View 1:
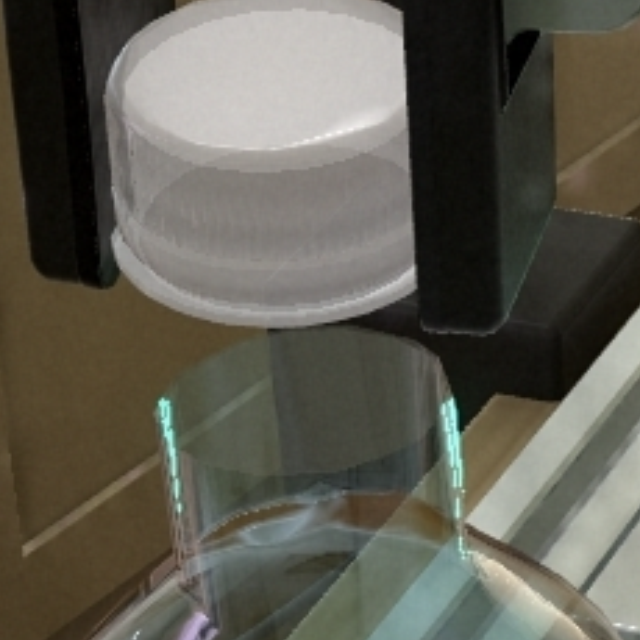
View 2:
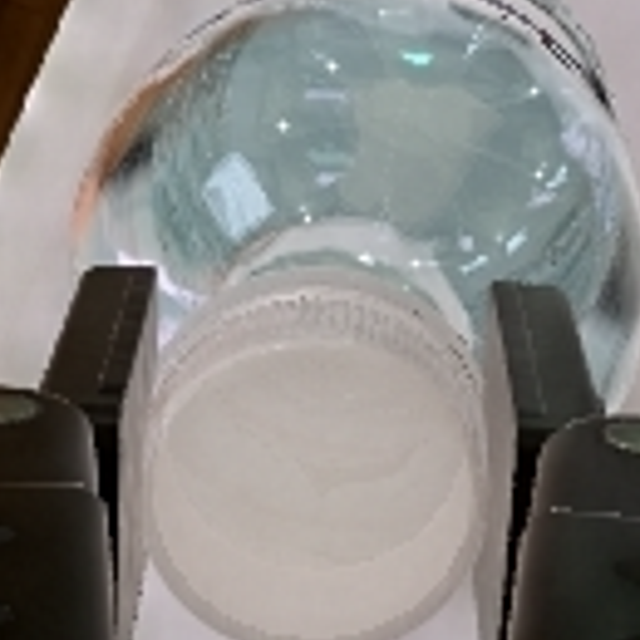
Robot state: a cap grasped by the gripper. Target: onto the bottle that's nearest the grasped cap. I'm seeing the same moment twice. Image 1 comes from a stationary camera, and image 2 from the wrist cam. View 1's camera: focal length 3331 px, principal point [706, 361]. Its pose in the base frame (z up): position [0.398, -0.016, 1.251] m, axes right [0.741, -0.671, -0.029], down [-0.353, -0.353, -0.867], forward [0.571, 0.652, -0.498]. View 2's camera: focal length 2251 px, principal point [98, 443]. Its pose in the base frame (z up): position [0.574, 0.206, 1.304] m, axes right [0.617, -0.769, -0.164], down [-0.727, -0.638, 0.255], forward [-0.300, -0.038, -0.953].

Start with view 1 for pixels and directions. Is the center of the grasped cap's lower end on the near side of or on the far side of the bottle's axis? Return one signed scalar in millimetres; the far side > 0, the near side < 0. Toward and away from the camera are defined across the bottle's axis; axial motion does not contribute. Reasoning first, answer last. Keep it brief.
View 1: leading end at [289, 224], bottle at [305, 397]
View 2: leading end at [314, 434], bottle at [326, 387]
Let g be the gap along the axis, d the offset away from view 1's camera, and s the offset to the right in view 1
s ≈ 0.2 mm
In view 1 it looks 14.0 mm out along the axis: 0.87 g + 0.5 d = 14.0
In view 2 it looks 3.9 mm out along the axis: 0.24 g - 0.82 d - 0.52 s = 3.9
Solving: g = 16.2 mm, d = -0.1 mm
=> -0.1
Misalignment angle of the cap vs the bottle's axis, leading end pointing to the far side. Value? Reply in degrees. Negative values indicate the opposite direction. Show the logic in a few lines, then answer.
If it were straight, the cap would be seen about 63° from end-on
It's seen about 56° from end-on
Its back end leans 63 - 56 = 7° to the near side, so its leading end points to the far side
=> +7
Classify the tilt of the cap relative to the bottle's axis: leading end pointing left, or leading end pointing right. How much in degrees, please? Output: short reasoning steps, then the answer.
Leading end at [289, 224]
10 mm back along its center line: [280, 120]
If it were straight, that would be at [277, 112]
The difference has a component of 1.7 px right
At about 12.75 px/mm, that's 1.7 / 12.75 = 0.1 mm
Its back end leans asin(0.1 / 10) = 1° that way, so its leading end points left
=> 1 deg left
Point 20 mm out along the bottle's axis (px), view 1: [282, 182]
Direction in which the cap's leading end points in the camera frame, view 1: [0.00, 0.80, 0.60]
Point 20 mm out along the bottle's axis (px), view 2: [309, 445]
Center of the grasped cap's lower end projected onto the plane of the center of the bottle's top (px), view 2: [328, 387]
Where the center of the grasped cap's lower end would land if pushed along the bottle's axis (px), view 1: [307, 398]
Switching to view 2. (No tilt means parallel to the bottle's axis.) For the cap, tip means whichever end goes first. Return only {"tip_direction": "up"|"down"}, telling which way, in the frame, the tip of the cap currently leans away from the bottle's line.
{"tip_direction": "up"}
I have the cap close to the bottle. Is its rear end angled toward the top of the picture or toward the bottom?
Bottom
